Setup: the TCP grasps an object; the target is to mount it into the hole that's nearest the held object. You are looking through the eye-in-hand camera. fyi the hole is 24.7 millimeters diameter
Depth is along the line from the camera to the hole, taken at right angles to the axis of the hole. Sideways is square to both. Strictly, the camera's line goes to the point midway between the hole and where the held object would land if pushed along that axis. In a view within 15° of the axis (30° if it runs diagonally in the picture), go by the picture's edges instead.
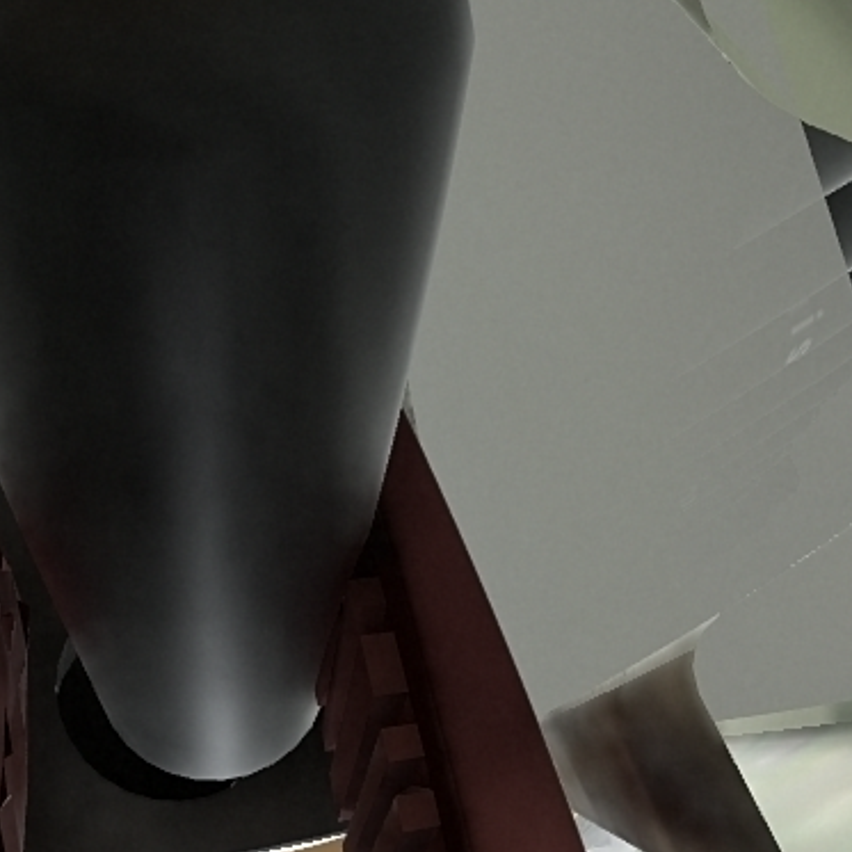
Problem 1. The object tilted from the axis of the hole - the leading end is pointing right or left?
Right

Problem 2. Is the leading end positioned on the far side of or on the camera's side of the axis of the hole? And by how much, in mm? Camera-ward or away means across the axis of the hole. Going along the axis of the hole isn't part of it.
2 mm to the far side

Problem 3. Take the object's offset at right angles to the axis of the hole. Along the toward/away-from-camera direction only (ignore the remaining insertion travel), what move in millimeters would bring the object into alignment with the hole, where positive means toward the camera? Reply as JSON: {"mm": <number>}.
{"mm": 2}

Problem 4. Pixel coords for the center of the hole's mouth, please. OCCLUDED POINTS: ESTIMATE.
(172, 686)

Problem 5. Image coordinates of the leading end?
(213, 674)

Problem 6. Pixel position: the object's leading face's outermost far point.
(264, 584)

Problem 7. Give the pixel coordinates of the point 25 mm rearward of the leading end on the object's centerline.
(205, 563)

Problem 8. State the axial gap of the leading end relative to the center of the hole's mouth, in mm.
5

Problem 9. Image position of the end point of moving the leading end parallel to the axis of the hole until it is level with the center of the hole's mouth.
(205, 685)
